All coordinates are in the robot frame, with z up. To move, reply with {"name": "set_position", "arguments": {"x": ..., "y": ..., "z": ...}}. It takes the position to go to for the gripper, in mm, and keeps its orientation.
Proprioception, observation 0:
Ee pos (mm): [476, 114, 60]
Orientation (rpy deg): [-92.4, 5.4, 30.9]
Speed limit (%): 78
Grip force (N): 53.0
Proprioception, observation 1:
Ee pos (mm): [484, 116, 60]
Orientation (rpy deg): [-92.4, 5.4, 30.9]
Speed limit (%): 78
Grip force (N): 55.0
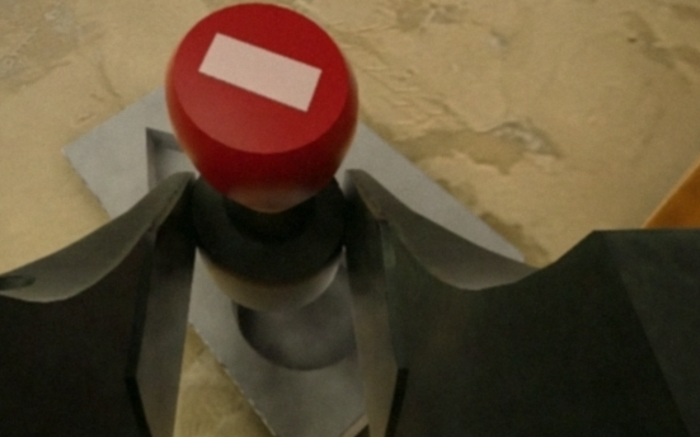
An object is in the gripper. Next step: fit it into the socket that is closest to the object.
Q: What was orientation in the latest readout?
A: [-92.4, 5.4, 30.9]
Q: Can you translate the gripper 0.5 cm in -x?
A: {"name": "set_position", "arguments": {"x": 479, "y": 116, "z": 60}}
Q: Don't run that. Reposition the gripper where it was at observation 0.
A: {"name": "set_position", "arguments": {"x": 476, "y": 114, "z": 60}}
